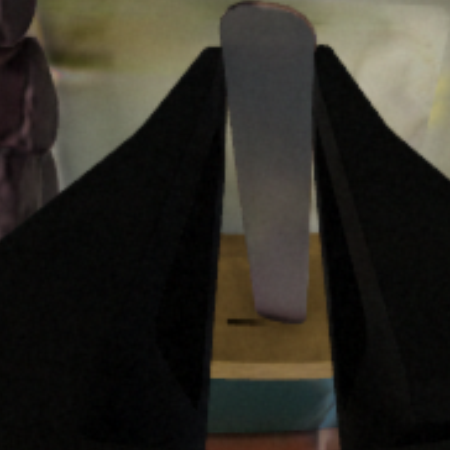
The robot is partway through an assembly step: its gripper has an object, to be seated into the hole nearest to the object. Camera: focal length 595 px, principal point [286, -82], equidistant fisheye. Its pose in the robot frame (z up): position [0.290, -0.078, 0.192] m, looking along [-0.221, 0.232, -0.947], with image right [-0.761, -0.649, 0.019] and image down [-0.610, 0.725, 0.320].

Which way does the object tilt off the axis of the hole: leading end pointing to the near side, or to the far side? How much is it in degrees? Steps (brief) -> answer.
If it were straight, the object would be seen about 17° from end-on
It's seen about 20° from end-on
Its tail end leans 20 - 17 = 3° to the far side, so its leading end points to the near side
So: Near side, 3°
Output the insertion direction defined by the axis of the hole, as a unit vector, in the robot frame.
[-0.63, 0.73, -0.28]
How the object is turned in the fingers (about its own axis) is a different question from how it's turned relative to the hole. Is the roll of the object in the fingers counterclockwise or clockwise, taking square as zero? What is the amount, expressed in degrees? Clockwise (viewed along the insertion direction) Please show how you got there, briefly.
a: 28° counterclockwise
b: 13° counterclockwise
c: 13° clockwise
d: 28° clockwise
Across its leading end, its midline runs from [265, 318] to [297, 324]
Square in the fingers, that would run from [264, 321] to [297, 320]
So it's rolled about 13° clockwise
So: c
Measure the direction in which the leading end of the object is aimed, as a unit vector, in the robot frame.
[-0.64, 0.73, -0.21]
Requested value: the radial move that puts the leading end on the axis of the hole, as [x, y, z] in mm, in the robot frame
[7.4, 6.4, 0.1]
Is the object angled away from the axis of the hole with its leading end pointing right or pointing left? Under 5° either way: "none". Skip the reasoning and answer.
none
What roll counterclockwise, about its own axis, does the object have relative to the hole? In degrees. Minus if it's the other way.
-12
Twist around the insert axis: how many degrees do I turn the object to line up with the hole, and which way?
12°, counterclockwise
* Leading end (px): [281, 321]
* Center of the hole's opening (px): [253, 322]
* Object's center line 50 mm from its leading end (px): [278, 264]
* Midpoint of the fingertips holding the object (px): [268, 70]
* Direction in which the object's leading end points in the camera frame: [0.01, 0.86, 0.52]
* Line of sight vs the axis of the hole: 17°
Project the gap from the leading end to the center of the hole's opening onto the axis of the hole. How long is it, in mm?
Hard to tell from this far: about 0 to 22 mm. A closer look would settle it.
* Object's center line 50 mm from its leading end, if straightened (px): [279, 273]
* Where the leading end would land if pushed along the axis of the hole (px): [281, 322]
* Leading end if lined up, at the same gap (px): [253, 321]
